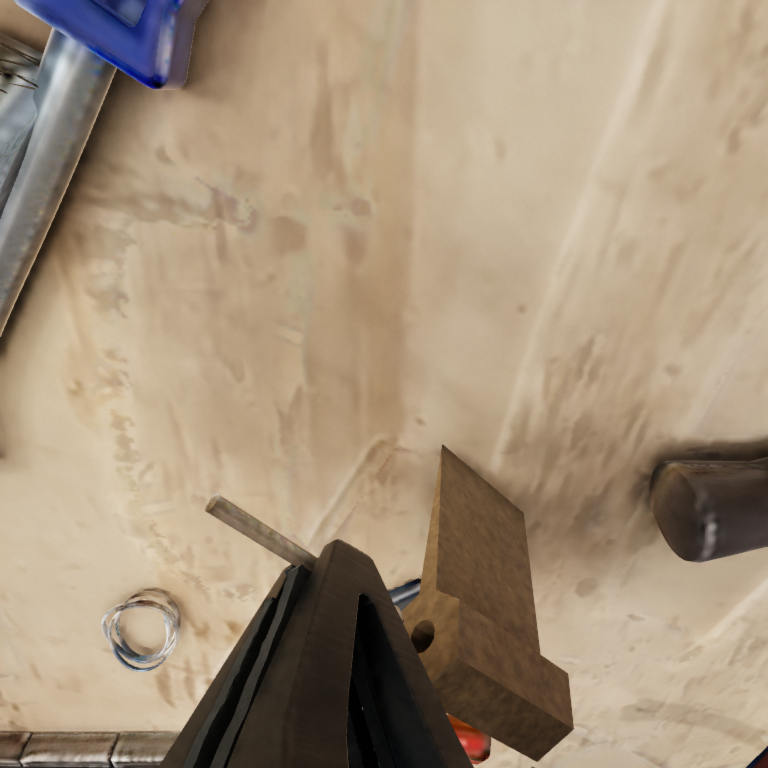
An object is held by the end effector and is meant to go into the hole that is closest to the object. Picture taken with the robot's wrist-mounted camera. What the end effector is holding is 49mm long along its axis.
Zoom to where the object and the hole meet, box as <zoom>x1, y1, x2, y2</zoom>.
<zoom>350, 570, 520, 740</zoom>
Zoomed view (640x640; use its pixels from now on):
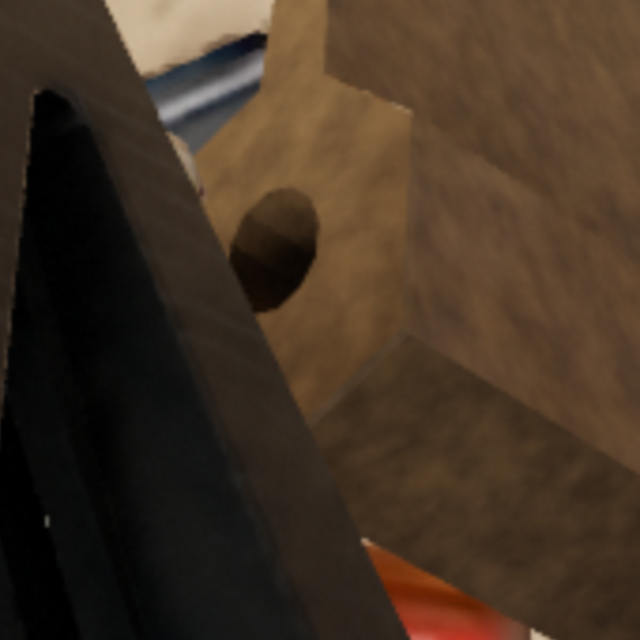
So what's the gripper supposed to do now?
Swing the object's tail end 6 degrees away from the viewer, pivoting on its leading end. Move the object 9.2 mm away from the viewer. Then push it straight in.
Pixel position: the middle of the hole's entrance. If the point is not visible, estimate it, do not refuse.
(272, 248)
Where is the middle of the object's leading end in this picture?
(197, 197)
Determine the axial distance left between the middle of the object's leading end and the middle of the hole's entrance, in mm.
14.1 mm
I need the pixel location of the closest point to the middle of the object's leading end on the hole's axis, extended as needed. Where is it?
(109, 148)
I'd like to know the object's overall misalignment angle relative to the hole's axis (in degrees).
6 degrees
